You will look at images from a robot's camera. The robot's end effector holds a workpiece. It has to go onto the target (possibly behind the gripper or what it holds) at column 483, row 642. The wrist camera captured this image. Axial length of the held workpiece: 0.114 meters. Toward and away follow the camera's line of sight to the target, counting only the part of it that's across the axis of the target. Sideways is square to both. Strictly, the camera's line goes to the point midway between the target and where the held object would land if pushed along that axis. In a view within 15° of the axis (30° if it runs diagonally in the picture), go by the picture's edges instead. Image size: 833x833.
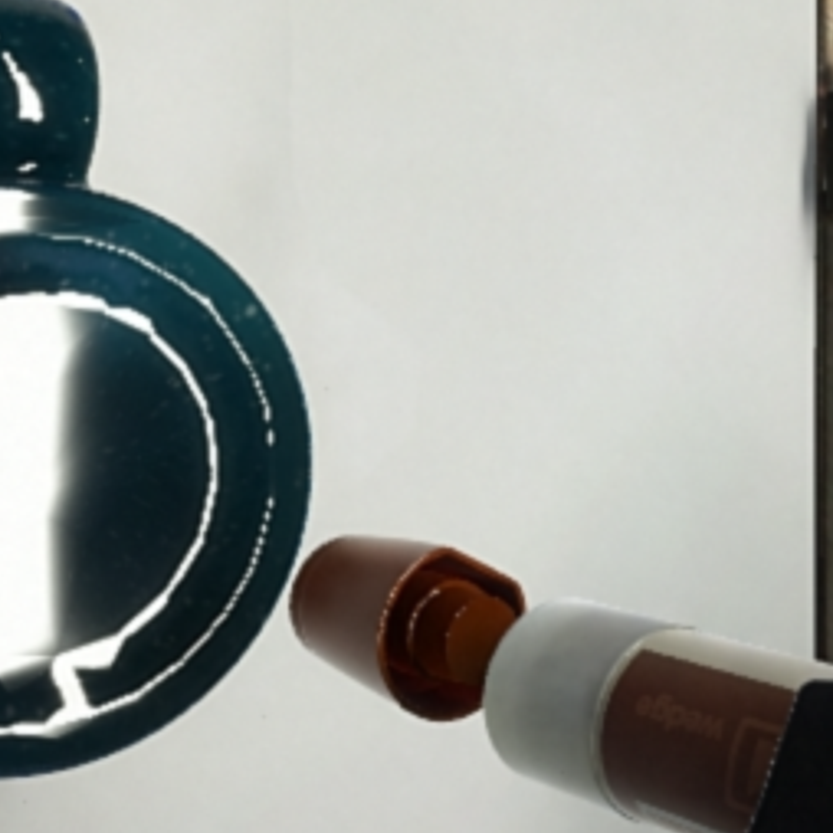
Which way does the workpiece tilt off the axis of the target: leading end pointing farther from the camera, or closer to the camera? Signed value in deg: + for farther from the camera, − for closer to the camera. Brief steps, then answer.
Leading end at [556, 688]
20 mm back along its center line: [695, 733]
If it were straight, that would be at [693, 733]
The difference has a component of 2.3 px farther from the camera
At about 8.19 px/mm, that's 2.3 / 8.19 = 0.3 mm
Its back end leans asin(0.3 / 20) = 1° that way, so its leading end points closer to the camera
Final answer: -1
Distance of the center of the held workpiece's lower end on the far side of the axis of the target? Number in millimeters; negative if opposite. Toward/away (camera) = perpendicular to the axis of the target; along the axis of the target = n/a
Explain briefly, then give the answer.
Leading end at [556, 688], target at [483, 642]
Gap along the axis ≈ 11.5 mm
Pushed straight on, it lands at [489, 666]
Its miss has a component of 13.3 px farther from the camera
Scale that way ≈ 7.84 px/mm
Offset = 13.3 / 7.84 = 1.7 mm
Final answer: 1.7
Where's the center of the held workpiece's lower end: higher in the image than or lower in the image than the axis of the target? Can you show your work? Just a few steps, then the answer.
Leading end at [556, 688], target at [483, 642]
Gap along the axis ≈ 11.5 mm
Pushed straight on, it lands at [489, 666]
Its miss has a component of 21.1 px down in the image
Scale that way ≈ 9.99 px/mm
Offset = 21.1 / 9.99 = 2.1 mm
Final answer: lower
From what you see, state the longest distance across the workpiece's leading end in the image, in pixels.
188
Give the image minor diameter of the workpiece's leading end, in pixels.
140
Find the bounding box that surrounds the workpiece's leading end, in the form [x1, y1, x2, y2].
[481, 596, 626, 780]
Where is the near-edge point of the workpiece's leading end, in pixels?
[487, 666]
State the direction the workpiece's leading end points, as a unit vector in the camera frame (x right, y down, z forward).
[-0.65, -0.04, 0.76]
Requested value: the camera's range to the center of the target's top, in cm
17.4 cm
